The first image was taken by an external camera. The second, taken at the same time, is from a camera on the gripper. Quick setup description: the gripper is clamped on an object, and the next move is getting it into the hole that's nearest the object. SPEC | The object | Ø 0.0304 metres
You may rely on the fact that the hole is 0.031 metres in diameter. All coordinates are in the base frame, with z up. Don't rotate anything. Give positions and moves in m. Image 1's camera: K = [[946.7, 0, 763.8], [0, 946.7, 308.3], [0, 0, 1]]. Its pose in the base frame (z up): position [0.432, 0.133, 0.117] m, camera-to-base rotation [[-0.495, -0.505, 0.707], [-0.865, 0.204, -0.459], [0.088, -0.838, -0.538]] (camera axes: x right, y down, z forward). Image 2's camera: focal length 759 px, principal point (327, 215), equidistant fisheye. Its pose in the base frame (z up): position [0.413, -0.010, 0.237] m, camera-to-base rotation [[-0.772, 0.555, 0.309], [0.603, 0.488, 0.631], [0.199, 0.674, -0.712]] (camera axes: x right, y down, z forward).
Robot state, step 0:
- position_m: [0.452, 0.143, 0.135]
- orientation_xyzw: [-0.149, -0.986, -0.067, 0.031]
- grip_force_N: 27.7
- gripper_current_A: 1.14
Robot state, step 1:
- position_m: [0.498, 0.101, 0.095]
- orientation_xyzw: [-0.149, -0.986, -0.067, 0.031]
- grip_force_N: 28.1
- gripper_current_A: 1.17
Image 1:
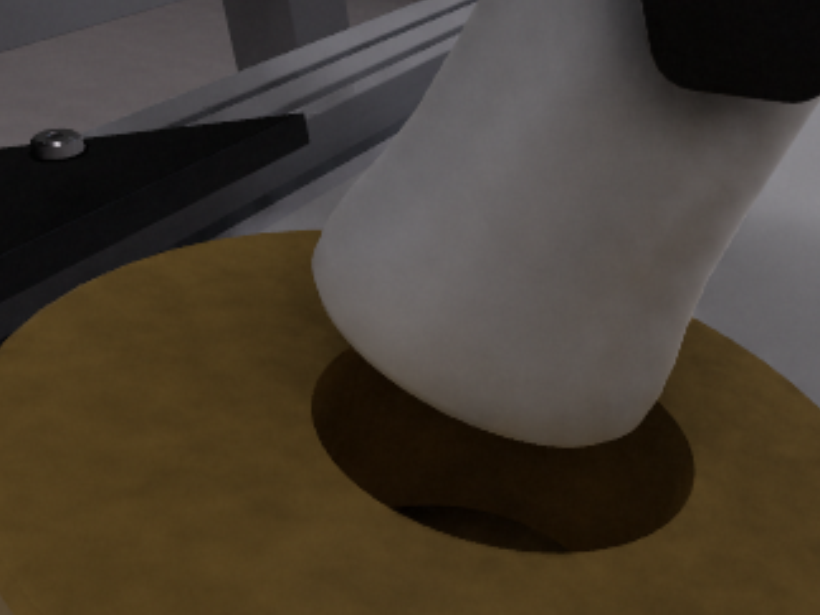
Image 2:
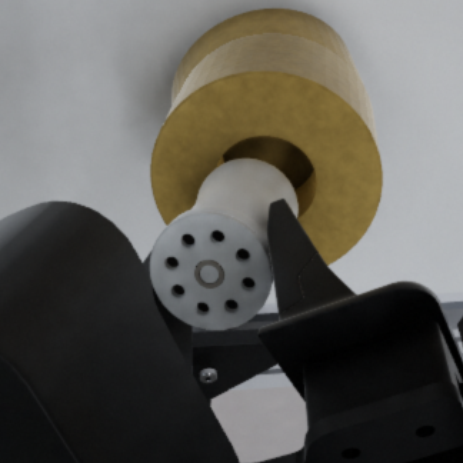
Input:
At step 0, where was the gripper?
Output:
[0.452, 0.143, 0.135]

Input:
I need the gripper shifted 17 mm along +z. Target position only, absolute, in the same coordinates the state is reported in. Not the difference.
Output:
[0.498, 0.101, 0.112]

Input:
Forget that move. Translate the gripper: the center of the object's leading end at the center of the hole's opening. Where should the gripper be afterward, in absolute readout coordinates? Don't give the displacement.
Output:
[0.491, 0.101, 0.091]
